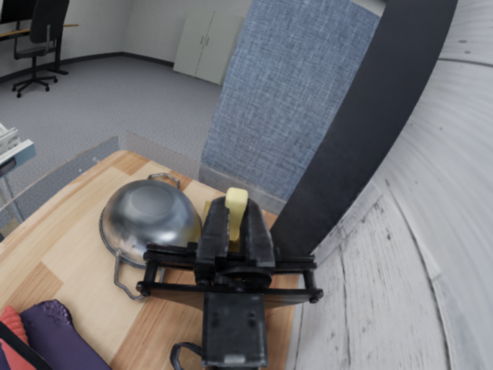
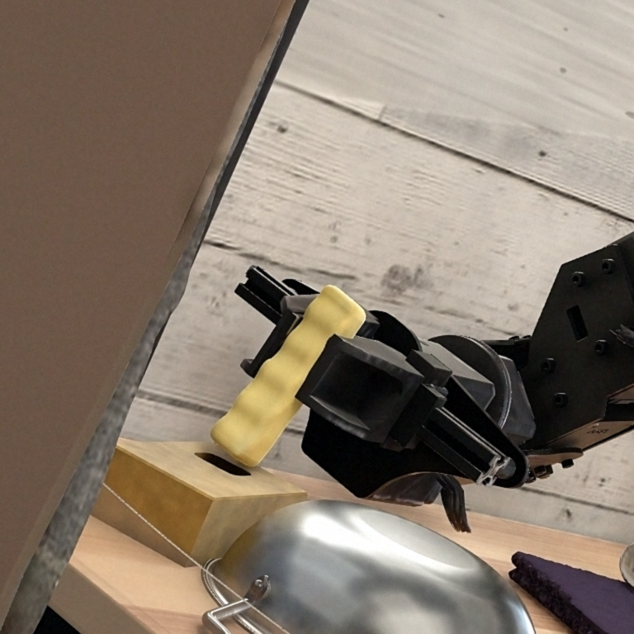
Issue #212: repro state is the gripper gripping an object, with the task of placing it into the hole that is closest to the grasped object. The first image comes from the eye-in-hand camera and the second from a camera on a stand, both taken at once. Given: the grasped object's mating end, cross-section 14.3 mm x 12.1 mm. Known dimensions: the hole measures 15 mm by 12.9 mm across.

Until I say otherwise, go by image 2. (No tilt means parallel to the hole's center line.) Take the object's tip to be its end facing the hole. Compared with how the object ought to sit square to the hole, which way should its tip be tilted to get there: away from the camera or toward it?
Away from the camera
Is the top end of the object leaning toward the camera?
No
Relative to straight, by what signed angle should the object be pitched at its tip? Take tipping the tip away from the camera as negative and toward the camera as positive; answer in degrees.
-6°
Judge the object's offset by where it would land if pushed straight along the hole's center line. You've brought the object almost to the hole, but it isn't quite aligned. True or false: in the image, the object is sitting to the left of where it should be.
False
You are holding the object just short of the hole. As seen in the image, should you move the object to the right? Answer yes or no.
No
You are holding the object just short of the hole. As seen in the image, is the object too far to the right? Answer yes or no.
Yes
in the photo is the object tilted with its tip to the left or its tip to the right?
left
